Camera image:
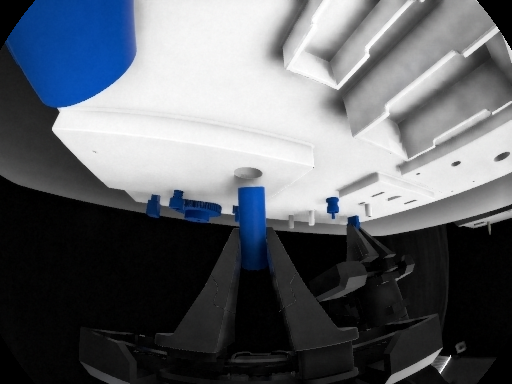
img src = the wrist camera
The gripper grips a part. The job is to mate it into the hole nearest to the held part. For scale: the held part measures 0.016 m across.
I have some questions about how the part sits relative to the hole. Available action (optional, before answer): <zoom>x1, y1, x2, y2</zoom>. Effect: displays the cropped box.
<zoom>150, 90, 320, 260</zoom>
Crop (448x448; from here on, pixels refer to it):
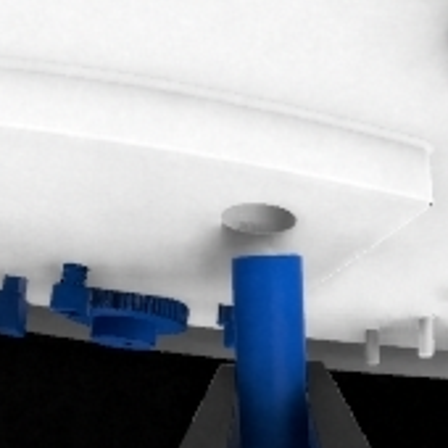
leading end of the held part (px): x=266, y=256
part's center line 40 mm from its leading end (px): x=274, y=428
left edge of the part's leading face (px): x=230, y=257
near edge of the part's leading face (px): x=268, y=254
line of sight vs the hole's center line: 67°
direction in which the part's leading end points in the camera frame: [-0.04, -1.00, 0.00]
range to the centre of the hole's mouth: 11.9 cm
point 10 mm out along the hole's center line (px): x=255, y=262
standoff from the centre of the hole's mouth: 6.9 mm
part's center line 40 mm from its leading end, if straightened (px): x=257, y=436
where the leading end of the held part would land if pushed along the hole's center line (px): x=268, y=227
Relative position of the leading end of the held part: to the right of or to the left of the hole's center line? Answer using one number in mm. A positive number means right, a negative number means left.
2.3
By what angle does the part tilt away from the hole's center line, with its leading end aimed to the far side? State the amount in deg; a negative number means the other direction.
-18
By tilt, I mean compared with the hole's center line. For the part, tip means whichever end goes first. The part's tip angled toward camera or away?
toward
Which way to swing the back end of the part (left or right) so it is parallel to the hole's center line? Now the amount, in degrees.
left, 6°
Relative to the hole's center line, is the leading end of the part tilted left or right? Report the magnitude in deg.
left, 6°
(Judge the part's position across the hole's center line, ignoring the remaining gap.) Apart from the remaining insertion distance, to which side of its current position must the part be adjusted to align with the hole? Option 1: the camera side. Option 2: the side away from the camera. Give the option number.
1
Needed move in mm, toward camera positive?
4.1 mm
